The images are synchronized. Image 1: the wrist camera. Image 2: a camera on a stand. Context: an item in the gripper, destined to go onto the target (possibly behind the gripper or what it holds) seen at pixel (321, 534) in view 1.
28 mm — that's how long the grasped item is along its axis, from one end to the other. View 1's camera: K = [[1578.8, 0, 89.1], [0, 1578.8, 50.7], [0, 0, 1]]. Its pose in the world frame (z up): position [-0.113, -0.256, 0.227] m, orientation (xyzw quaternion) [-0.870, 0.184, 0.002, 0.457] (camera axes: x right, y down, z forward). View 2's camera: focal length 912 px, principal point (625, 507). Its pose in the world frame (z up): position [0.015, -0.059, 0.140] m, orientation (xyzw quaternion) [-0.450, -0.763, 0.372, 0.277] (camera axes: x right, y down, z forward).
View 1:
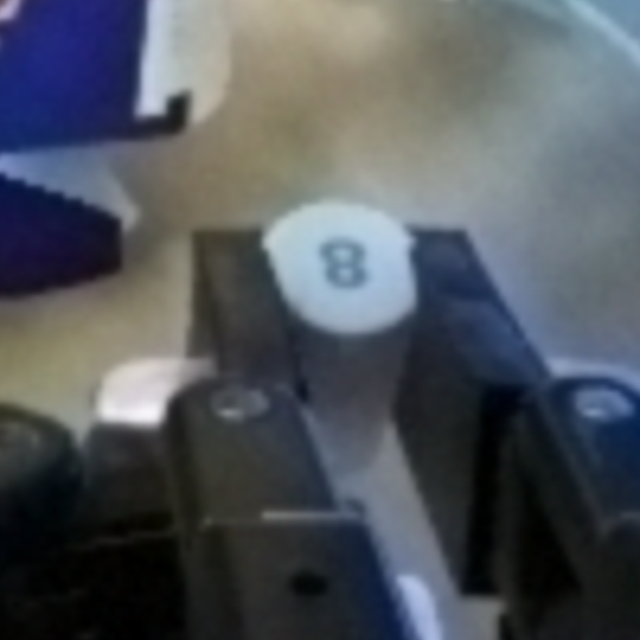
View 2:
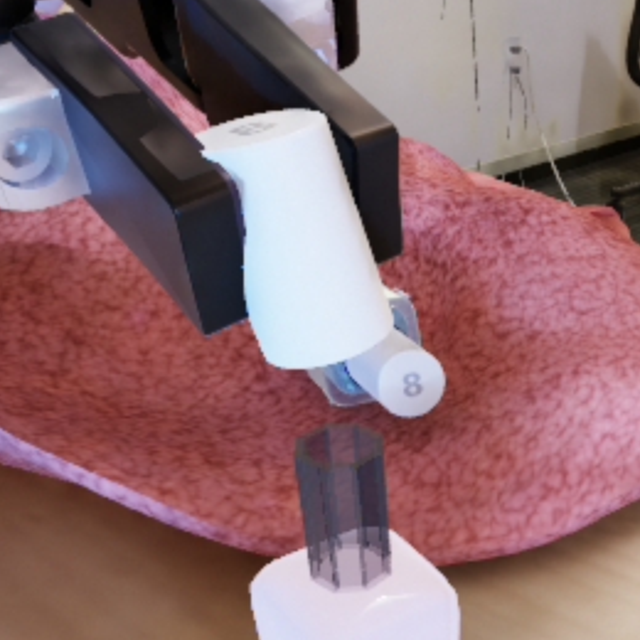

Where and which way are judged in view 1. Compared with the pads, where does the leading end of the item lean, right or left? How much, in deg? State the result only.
0°
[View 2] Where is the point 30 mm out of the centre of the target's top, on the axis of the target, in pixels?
(318, 250)
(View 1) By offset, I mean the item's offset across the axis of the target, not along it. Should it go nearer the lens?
Yes
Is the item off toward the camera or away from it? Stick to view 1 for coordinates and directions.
away
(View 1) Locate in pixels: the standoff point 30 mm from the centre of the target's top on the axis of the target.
(297, 365)
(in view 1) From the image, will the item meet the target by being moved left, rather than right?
Yes
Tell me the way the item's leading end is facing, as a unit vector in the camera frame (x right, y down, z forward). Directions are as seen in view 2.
[0.14, 0.79, 0.60]
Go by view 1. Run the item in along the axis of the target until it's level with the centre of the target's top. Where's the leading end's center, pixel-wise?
(326, 515)
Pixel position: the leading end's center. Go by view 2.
(330, 337)
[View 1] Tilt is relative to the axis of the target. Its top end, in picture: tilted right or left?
right
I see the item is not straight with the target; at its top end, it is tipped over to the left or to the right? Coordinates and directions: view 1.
It is tipped to the right.
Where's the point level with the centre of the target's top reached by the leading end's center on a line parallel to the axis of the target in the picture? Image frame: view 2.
(342, 454)
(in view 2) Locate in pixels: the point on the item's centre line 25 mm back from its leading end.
(260, 150)
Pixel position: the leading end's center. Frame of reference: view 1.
(313, 413)
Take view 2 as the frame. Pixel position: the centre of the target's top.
(339, 445)
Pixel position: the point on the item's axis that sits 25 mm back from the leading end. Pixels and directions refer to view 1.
(340, 278)
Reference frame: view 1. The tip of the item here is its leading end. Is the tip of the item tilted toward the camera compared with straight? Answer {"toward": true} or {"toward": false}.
{"toward": false}
